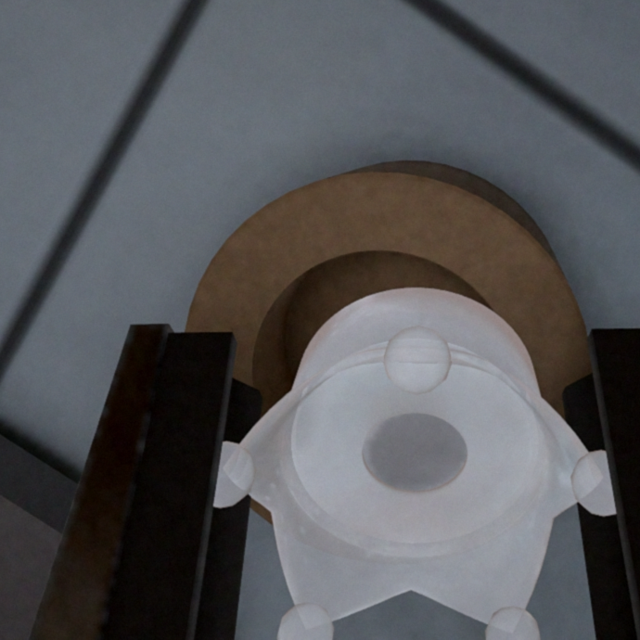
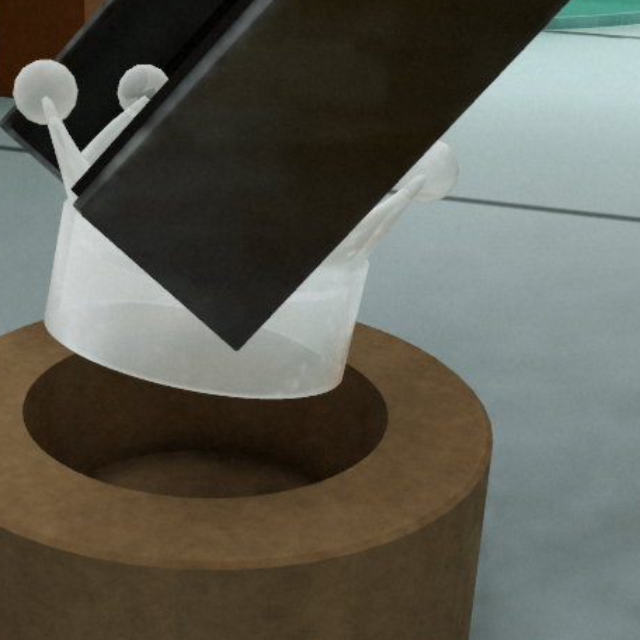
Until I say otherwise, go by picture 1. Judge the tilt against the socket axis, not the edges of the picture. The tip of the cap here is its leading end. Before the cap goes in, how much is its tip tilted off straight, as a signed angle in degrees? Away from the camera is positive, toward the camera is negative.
-9.5°
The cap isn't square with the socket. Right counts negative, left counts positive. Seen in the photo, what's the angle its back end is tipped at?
-8.9°
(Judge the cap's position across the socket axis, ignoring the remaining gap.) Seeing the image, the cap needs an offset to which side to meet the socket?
The left
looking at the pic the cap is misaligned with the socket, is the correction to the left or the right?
to the left
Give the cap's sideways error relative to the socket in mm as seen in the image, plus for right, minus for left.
+6.2 mm
